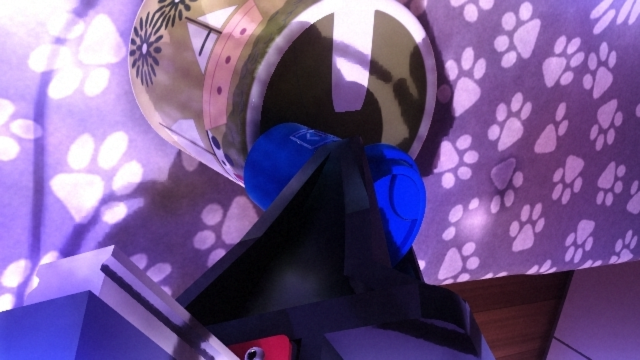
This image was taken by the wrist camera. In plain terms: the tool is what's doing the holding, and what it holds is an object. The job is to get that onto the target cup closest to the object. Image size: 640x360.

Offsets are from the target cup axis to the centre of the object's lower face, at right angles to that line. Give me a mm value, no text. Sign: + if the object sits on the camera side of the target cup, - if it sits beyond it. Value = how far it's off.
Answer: 18.7

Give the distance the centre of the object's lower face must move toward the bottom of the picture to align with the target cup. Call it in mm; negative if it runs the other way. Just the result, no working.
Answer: -24.7

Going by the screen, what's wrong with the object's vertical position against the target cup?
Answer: It's low

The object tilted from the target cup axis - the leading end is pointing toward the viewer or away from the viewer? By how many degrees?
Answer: toward, 8.3 degrees

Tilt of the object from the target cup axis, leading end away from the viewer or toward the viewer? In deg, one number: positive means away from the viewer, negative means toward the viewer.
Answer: -8.3
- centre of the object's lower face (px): [278, 164]
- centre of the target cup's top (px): [349, 110]
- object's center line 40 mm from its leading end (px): [370, 217]
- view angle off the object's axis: 43.5 degrees
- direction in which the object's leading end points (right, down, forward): [-0.64, -0.36, 0.68]
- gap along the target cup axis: 4.5 mm
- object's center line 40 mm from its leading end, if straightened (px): [356, 212]
